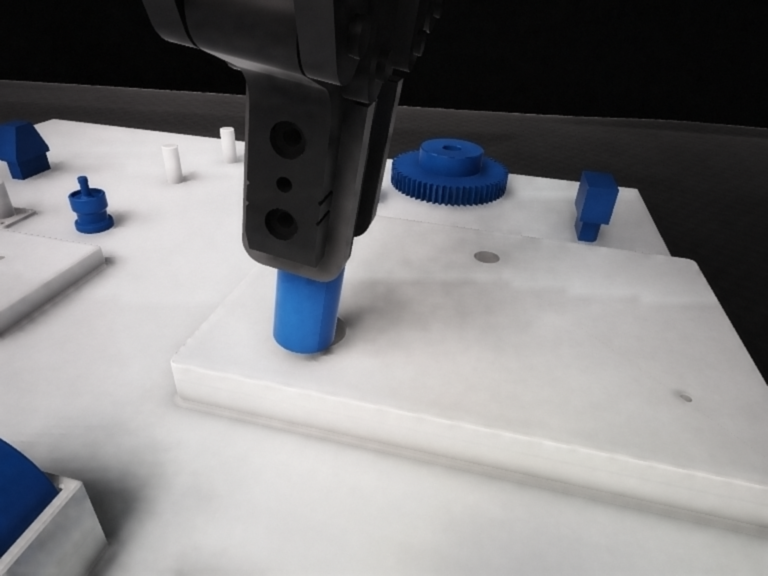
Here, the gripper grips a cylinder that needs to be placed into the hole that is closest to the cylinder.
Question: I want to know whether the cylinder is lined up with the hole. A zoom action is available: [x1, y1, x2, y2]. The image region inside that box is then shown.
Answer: [210, 240, 380, 410]
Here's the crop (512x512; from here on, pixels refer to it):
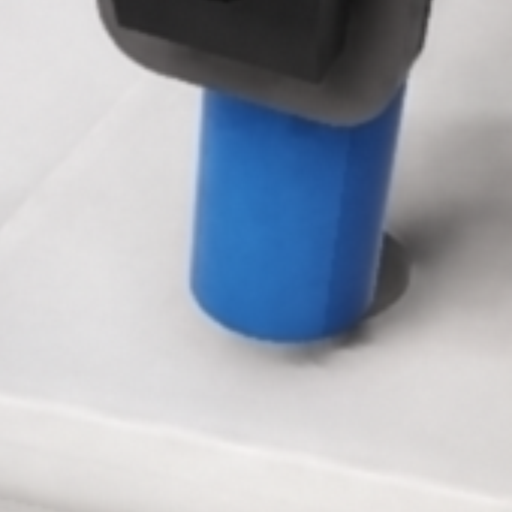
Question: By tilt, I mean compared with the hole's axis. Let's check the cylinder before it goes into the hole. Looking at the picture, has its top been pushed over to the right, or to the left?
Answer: Right
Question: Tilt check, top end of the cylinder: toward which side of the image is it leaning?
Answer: Right
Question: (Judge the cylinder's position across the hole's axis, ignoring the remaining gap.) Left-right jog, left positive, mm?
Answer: -3 mm
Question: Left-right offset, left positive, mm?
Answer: 3 mm
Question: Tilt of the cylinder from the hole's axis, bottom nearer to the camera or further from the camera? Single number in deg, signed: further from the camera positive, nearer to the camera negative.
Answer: +3
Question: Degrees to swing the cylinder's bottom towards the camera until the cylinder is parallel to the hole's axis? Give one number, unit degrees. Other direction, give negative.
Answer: +3
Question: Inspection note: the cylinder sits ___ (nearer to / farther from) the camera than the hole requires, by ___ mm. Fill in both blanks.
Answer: Nearer to, 6 mm
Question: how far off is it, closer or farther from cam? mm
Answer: closer, 6 mm
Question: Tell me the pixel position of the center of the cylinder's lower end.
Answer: [282, 284]
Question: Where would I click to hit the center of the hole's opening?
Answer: [320, 269]
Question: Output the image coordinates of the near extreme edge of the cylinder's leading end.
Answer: [282, 347]
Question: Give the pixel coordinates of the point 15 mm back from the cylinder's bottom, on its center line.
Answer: [298, 146]
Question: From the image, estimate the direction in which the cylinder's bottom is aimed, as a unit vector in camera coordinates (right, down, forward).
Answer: [-0.18, 0.81, 0.56]
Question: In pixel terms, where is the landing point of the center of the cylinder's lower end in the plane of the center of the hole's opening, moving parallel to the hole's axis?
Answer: [283, 314]
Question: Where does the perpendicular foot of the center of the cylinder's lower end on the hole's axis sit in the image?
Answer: [319, 240]
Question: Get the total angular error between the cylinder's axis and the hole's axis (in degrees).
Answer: 8°
